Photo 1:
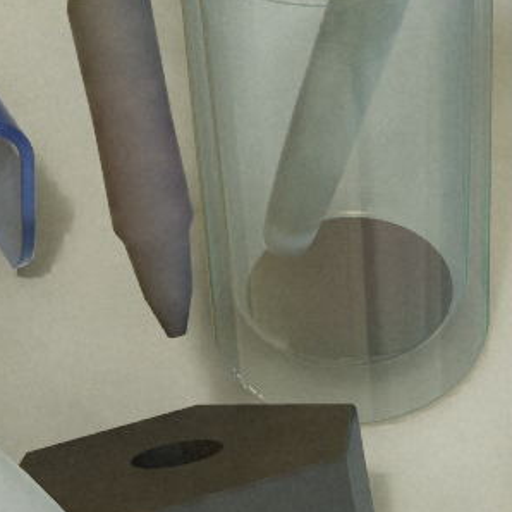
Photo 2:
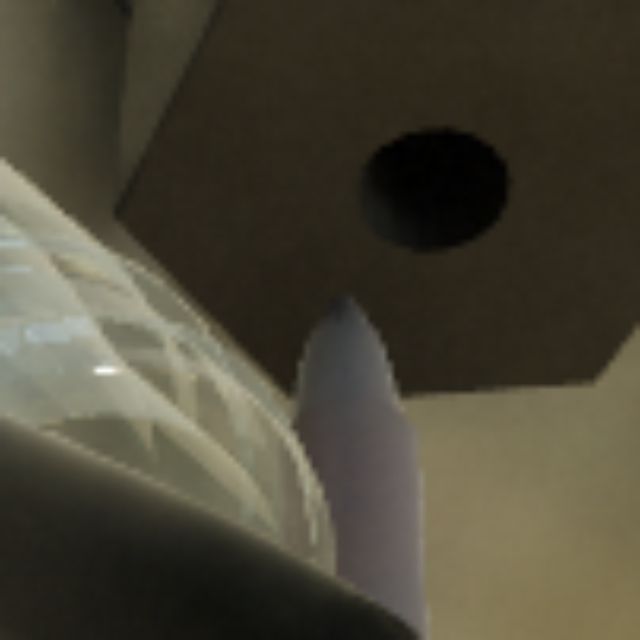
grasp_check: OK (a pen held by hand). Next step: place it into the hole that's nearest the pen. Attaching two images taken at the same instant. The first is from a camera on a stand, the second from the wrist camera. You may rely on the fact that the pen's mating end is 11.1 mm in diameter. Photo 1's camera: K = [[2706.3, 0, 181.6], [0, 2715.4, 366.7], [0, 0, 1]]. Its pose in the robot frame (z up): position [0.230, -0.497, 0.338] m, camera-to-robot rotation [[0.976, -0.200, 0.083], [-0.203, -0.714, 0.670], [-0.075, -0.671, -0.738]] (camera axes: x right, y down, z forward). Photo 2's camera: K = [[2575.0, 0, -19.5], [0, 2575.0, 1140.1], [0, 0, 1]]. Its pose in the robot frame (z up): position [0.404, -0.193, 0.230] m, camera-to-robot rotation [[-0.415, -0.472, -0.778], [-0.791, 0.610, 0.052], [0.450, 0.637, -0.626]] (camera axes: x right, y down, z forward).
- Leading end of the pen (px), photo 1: [177, 334]
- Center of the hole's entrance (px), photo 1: [177, 453]
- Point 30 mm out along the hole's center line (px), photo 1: [136, 237]
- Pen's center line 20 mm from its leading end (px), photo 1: [147, 193]
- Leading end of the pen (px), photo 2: [340, 306]
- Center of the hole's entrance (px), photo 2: [432, 191]
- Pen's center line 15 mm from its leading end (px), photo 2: [347, 444]
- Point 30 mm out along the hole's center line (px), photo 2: [430, 457]
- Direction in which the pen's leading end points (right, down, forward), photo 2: [0.03, -0.88, 0.48]
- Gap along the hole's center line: 14.6 mm
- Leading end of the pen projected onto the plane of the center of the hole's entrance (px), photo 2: [344, 181]
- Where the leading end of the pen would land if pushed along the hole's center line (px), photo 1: [196, 437]
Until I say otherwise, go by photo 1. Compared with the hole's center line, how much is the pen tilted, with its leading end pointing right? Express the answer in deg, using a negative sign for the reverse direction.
+1
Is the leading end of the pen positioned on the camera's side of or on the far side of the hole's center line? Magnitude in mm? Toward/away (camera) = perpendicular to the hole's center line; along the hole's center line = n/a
6.8 mm to the far side
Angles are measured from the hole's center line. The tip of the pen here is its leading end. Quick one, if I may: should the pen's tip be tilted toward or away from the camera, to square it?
Toward
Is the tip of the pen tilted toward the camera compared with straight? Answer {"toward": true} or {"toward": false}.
{"toward": false}
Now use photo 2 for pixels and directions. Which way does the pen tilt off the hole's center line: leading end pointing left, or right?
Left
